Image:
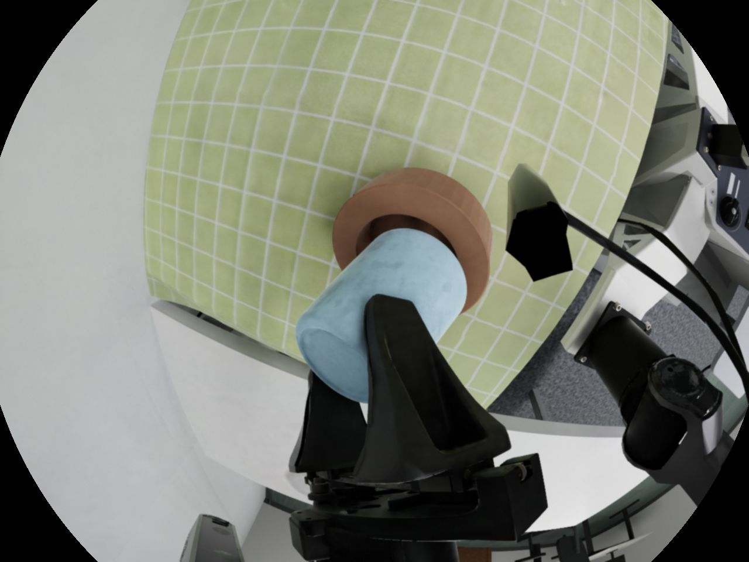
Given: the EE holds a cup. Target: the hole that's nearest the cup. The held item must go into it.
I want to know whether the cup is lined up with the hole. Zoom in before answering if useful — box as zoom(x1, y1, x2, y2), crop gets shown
zoom(260, 140, 560, 440)
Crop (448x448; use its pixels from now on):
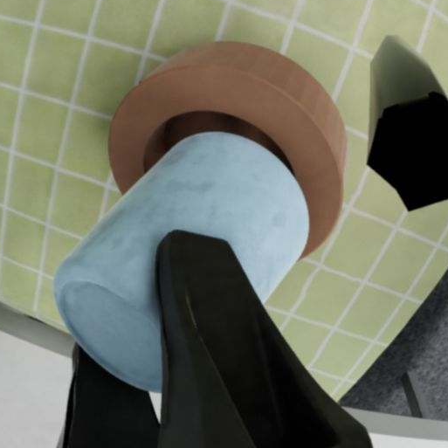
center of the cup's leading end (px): (227, 211)
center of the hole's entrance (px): (216, 184)
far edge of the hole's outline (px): (193, 232)
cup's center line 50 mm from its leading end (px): (167, 278)
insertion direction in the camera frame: [0.40, -0.63, 0.67]
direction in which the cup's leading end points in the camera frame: [0.53, -0.48, 0.70]
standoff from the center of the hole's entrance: 13.8 mm
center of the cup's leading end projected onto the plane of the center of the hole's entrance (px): (236, 193)
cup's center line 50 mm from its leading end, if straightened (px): (185, 297)
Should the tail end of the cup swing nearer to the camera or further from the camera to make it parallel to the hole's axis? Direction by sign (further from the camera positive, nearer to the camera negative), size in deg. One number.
5
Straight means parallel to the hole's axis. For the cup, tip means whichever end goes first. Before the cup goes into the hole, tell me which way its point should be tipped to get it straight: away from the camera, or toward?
Toward
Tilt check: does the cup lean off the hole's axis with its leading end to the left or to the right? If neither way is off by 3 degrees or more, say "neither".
right
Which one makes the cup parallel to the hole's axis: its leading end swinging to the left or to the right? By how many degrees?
left, 10 degrees
